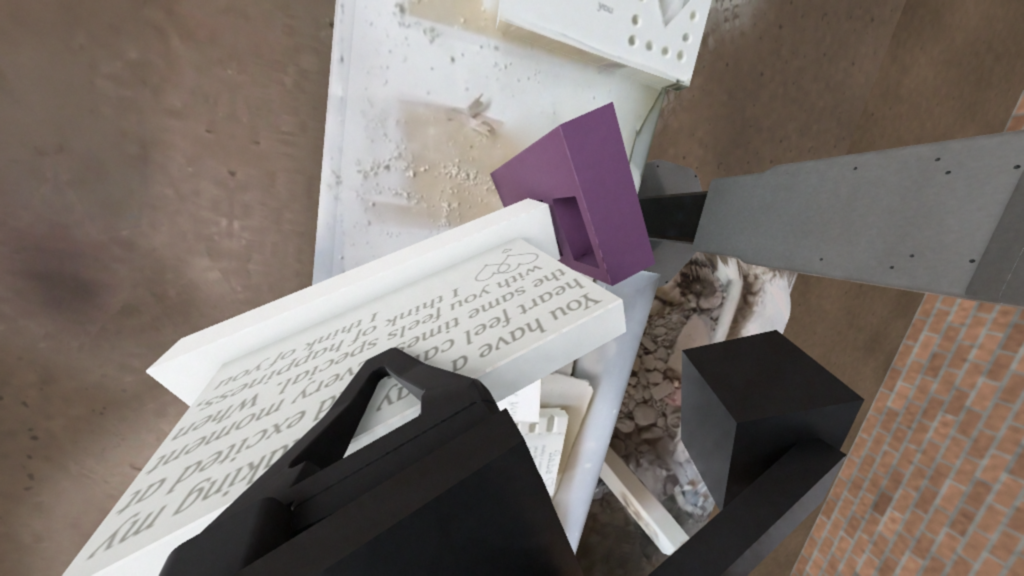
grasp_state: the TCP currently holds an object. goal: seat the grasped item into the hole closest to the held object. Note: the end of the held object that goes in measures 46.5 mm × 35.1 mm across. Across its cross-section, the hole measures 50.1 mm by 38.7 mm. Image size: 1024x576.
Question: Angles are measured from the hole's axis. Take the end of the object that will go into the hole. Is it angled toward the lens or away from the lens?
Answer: Away from the lens
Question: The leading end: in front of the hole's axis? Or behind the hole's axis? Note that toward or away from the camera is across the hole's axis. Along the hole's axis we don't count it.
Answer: in front
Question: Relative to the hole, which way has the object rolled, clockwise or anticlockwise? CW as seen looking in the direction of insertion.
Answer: clockwise
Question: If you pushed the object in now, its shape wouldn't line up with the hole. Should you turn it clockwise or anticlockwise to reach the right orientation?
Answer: Turn it anticlockwise.
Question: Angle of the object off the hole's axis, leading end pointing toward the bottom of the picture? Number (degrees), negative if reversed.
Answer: 2
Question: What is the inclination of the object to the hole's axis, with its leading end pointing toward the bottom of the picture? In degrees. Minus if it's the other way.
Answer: 2
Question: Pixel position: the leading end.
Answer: (544, 228)
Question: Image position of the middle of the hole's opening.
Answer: (545, 228)
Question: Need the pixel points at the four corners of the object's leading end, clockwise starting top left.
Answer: (528, 197), (548, 203), (561, 259), (541, 247)
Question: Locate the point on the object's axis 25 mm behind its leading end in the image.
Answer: (517, 239)
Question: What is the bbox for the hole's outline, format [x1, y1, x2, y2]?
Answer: [527, 199, 563, 256]
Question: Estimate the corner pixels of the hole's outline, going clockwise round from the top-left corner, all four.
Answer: (527, 201), (542, 199), (563, 256), (547, 251)
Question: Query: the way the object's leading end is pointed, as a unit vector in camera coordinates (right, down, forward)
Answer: [0.89, -0.42, 0.21]
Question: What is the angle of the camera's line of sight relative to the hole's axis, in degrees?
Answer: 73
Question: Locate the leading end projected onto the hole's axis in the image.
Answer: (539, 230)
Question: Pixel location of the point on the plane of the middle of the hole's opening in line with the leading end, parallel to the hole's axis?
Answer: (550, 225)
